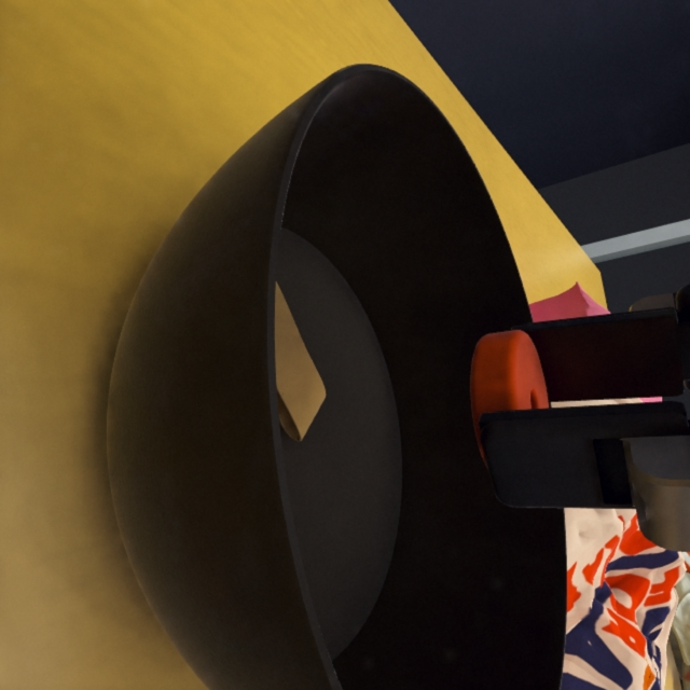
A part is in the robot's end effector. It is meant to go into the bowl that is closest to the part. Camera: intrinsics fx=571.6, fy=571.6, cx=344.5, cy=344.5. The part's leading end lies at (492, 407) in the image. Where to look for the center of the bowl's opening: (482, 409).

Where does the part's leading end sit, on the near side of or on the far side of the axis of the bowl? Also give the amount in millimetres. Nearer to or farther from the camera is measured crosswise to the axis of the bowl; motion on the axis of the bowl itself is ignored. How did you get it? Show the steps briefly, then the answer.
Leading end at (492, 407), bowl at (482, 409)
Gap along the axis ≈ 3.0 mm
Pushed straight in, it lands at (481, 409)
Its miss has a component of 0.9 px to the near side
Scale that way ≈ 1.24 px/mm
Offset = 0.9 / 1.24 = 0.7 mm
Answer: 0.7 mm to the near side
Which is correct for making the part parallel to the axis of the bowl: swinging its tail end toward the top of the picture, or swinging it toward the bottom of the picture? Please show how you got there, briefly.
Leading end at (492, 407)
10 mm back along its center line: (534, 404)
If it were straight, that would be at (533, 402)
The difference has a component of 2.0 px toward the bottom of the picture
At about 4.24 px/mm, that's 2.0 / 4.24 = 0.5 mm
Its tail end leans asin(0.5 / 10) = 3° that way, so its leading end points toward the top of the picture
Answer: up
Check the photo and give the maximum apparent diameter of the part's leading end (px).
149
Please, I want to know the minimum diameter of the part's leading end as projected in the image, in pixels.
42
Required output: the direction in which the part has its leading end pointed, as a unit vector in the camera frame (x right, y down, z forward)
[-0.86, 0.13, 0.49]
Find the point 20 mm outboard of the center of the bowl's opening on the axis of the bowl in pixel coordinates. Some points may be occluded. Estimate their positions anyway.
(565, 399)
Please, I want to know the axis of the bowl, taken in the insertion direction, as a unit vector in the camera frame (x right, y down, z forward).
[-0.85, 0.18, 0.50]
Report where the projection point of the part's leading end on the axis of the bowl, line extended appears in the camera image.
(493, 408)
